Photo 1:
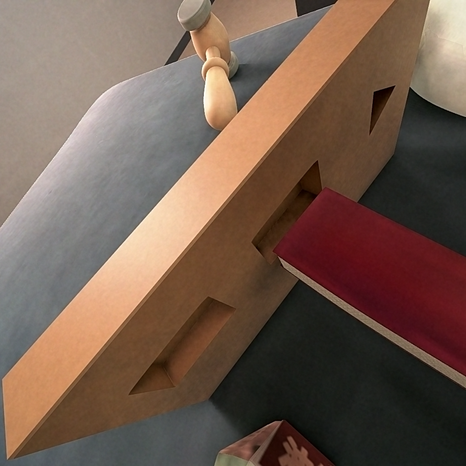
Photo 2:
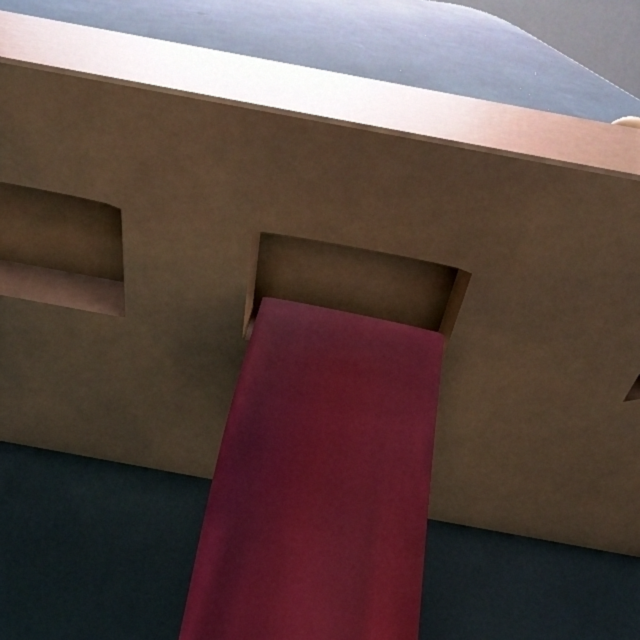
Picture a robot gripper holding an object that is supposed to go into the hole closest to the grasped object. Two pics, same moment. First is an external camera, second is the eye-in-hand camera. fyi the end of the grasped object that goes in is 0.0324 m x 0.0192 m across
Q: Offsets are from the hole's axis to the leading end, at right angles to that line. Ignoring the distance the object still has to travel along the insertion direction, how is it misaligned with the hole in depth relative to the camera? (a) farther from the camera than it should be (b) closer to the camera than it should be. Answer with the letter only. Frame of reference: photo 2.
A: a
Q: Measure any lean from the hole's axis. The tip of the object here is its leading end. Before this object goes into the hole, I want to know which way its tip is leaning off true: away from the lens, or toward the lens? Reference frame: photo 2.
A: Toward the lens
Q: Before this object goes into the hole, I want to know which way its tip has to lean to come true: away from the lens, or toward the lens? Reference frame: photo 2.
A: Away from the lens
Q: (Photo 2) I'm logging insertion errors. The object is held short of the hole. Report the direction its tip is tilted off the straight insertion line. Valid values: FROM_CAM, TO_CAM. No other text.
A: TO_CAM
